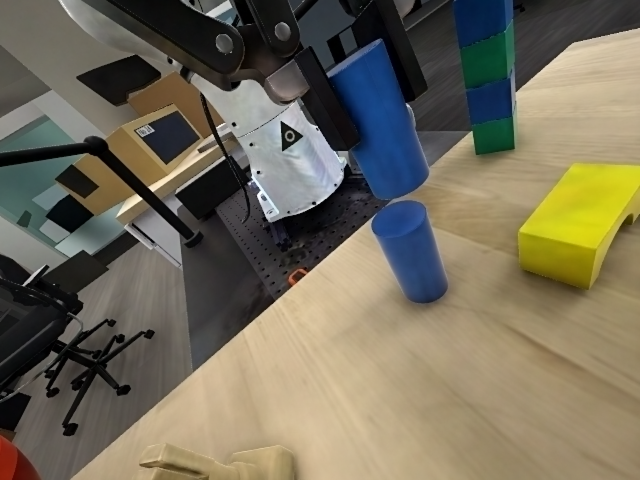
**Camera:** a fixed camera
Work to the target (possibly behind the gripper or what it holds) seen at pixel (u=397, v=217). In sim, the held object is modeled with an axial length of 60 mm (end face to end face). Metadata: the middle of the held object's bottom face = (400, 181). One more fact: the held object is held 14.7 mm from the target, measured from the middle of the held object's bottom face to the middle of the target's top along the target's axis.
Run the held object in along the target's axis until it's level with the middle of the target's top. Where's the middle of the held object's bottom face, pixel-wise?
(408, 203)
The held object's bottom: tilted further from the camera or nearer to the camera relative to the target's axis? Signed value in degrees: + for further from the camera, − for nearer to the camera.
-1.7
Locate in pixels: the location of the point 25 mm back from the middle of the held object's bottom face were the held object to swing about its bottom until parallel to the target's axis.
(384, 137)
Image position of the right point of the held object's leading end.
(428, 168)
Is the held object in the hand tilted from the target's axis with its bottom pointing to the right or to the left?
Right
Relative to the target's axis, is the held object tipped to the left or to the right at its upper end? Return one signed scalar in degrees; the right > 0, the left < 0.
-3.6
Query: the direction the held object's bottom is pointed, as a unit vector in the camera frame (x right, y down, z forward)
[0.51, 0.69, 0.51]
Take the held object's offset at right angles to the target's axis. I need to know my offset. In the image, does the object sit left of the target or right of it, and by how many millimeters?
Right of it, 7.6 mm
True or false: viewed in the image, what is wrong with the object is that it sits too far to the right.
True
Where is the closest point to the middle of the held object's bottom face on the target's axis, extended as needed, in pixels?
(388, 195)
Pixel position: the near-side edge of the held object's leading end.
(406, 195)
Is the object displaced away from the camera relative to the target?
Yes
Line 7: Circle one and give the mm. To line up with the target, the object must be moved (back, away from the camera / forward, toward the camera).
Forward, toward the camera, 8.4 mm
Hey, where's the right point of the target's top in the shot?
(425, 207)
